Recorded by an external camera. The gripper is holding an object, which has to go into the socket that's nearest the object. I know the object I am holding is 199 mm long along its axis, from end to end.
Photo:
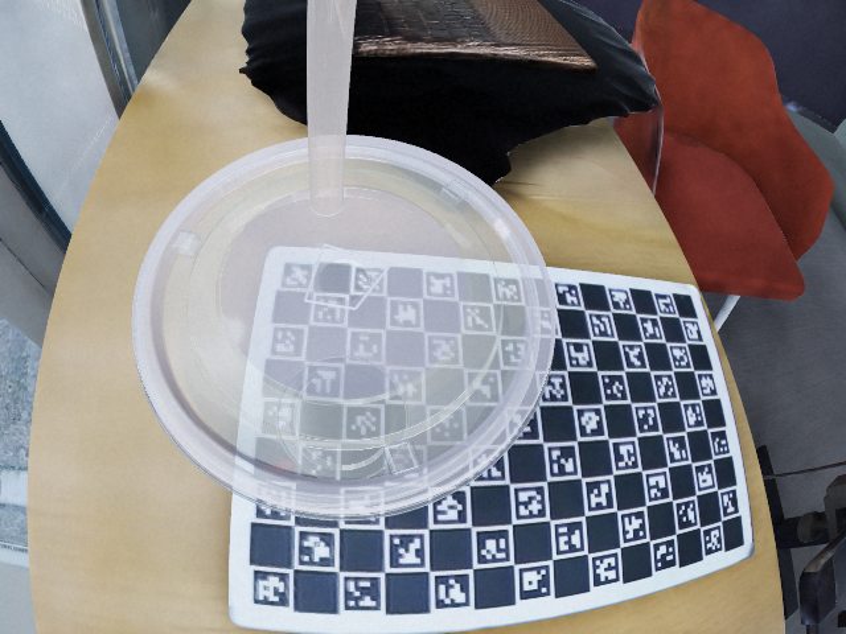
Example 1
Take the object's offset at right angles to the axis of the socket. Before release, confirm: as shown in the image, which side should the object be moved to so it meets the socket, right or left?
Right
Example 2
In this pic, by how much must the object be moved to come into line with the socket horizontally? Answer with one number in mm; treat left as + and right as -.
-3.6 mm
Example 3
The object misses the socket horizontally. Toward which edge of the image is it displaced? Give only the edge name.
left
